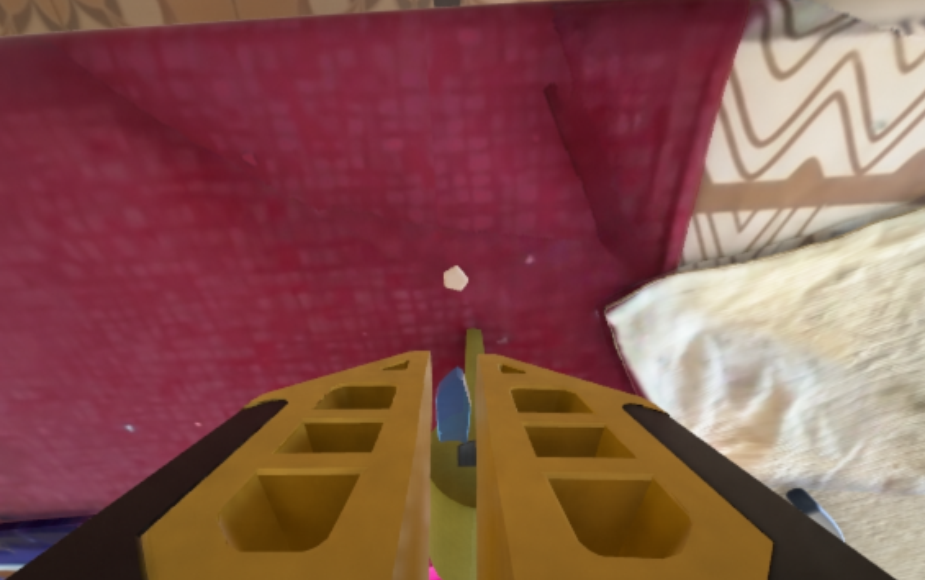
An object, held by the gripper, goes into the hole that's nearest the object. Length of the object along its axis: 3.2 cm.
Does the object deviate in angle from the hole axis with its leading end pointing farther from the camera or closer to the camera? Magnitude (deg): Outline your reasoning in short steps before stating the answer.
If it were straight, the object would be seen about 42° from end-on
It's seen about 24° from end-on
Its rear end leans 42 - 24 = 18° closer to the camera, so its leading end points farther from the camera
Answer: 18° farther

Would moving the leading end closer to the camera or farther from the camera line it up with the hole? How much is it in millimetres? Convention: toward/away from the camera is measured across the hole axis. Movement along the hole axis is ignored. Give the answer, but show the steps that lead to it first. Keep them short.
Leading end at (453, 437), hole at (482, 452)
Gap along the axis ≈ 5.5 mm
Pushed straight in, it lands at (453, 450)
Its miss has a component of 0.0 px farther from the camera
Scale that way ≈ 2.91 px/mm
Offset = 0.0 / 2.91 = 0.0 mm
Answer: 0.0 mm

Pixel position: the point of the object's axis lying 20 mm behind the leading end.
(453, 401)

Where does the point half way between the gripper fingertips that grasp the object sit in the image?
(453, 377)

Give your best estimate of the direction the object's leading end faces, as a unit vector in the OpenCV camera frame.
[-0.01, 0.70, 0.71]

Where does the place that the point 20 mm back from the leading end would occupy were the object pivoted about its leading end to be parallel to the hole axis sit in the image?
(453, 381)

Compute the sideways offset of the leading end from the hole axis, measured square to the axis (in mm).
8.4
